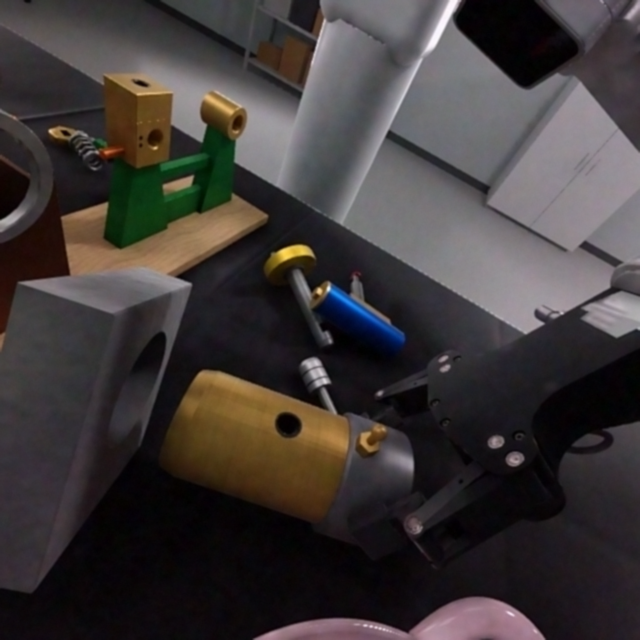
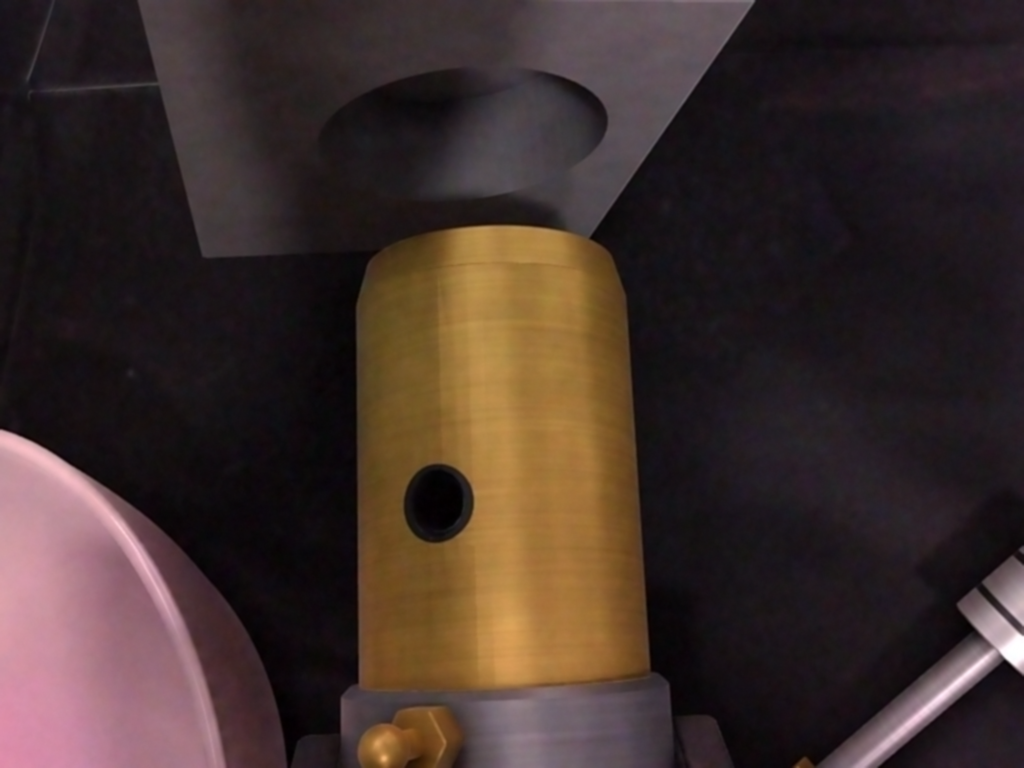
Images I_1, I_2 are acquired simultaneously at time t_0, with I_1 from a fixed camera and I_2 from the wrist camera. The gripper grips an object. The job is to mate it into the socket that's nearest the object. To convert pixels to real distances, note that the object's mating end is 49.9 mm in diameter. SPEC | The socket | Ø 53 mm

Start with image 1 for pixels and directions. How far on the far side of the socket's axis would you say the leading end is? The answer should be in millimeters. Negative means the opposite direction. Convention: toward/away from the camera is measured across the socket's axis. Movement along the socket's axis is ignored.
8.4
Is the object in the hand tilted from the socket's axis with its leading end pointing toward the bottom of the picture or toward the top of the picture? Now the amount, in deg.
3 degrees up
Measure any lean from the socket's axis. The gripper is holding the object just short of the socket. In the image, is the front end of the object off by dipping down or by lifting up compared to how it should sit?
up
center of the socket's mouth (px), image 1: (140, 387)
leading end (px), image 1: (183, 415)
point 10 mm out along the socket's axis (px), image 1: (162, 393)
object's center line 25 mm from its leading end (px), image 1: (233, 433)
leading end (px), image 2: (490, 269)
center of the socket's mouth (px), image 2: (463, 142)
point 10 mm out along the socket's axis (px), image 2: (469, 193)
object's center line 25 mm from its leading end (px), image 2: (495, 399)
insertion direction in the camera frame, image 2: [-0.12, -0.97, 0.22]
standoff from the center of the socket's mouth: 21.2 mm
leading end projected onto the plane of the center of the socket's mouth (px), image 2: (477, 165)
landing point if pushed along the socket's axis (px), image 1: (138, 402)
